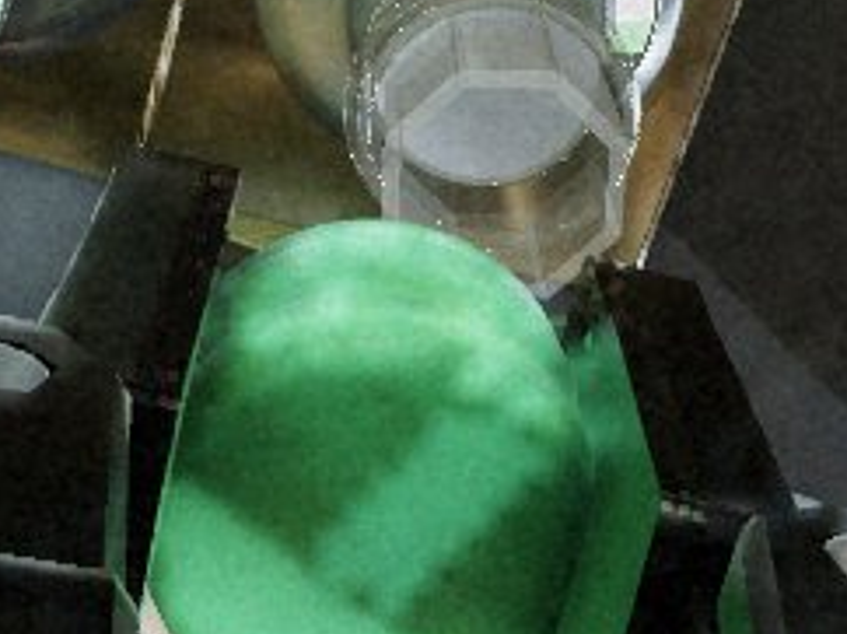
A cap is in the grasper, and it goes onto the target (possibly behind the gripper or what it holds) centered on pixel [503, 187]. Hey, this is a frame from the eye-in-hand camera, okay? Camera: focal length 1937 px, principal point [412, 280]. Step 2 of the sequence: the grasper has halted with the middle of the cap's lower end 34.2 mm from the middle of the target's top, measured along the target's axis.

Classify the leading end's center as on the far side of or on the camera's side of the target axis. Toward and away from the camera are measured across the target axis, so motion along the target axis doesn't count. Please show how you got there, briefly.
Leading end at [369, 409], target at [503, 187]
Gap along the axis ≈ 34.2 mm
Pushed straight on, it lands at [373, 210]
Its miss has a component of 14.2 px away from the camera
Scale that way ≈ 11.9 px/mm
Offset = 14.2 / 11.9 = 1.2 mm
Answer: Far side

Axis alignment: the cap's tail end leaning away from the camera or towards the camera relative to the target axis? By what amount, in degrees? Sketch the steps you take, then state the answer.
Leading end at [369, 409]
10 mm back along its center line: [369, 477]
If it were straight, that would be at [368, 488]
The difference has a component of 10.6 px towards the camera
At about 15.22 px/mm, that's 10.6 / 15.22 = 0.7 mm
Its tail end leans asin(0.7 / 10) = 4° that way, so its leading end points away from the camera
Answer: Towards, 4°

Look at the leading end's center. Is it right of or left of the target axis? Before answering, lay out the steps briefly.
Leading end at [369, 409], target at [503, 187]
Gap along the axis ≈ 34.2 mm
Pushed straight on, it lands at [373, 210]
Its miss has a component of 131.3 px left
Scale that way ≈ 12.73 px/mm
Offset = 131.3 / 12.73 = 10.3 mm
Answer: Left

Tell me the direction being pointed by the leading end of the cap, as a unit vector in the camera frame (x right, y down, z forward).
[-0.02, -0.33, 0.94]

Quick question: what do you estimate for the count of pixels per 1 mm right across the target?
12.8

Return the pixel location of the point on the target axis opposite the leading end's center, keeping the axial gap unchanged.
[533, 381]
